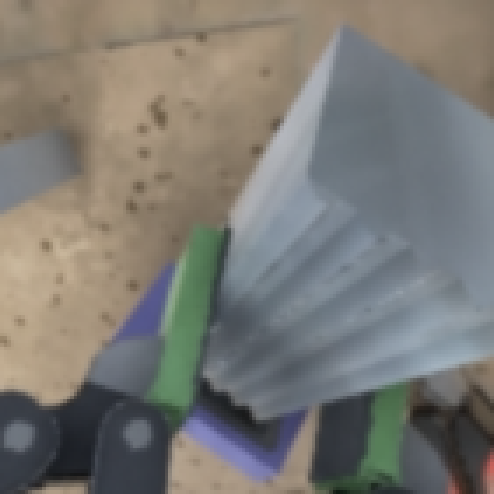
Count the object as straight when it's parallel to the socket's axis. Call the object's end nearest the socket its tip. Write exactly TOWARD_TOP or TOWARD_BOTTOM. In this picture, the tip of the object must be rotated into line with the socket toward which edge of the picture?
TOWARD_BOTTOM
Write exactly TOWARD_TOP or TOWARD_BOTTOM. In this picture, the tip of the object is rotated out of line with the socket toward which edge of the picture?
TOWARD_TOP
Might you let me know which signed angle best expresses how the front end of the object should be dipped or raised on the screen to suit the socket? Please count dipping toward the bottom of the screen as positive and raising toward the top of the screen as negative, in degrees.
+6°
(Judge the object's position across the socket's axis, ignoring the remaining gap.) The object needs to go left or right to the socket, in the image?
Right
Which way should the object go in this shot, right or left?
It should go right.
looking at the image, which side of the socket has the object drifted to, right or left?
left
